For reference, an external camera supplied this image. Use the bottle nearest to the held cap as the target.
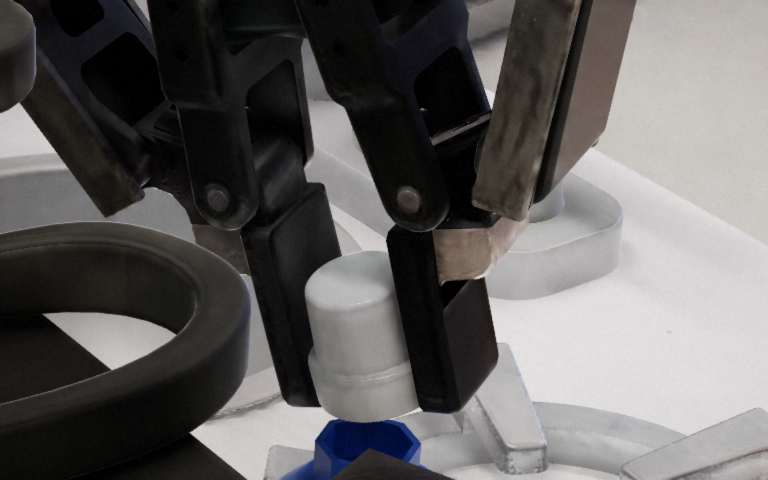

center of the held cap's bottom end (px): (383, 383)
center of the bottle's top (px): (368, 441)
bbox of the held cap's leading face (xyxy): [318, 344, 449, 424]
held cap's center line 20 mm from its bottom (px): (360, 294)
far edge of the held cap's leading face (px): (385, 346)
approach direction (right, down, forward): [-0.06, 0.88, 0.46]
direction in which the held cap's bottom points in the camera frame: [0.22, 0.84, 0.50]
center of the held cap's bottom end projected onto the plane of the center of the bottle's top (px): (379, 442)
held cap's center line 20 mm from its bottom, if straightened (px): (390, 289)

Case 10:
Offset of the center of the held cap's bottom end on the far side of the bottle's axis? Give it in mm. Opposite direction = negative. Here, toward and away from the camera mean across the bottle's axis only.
-0.2

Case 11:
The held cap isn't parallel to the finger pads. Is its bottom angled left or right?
left

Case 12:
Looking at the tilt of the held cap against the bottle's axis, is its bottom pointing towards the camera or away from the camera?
away

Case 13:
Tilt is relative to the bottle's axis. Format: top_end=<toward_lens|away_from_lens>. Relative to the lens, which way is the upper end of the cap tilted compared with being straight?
top_end=toward_lens

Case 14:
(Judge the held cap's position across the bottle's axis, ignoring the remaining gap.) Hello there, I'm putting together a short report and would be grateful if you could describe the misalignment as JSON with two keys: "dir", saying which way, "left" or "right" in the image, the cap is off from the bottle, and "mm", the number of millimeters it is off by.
{"dir": "right", "mm": 2.2}

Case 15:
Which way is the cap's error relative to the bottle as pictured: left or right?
Right
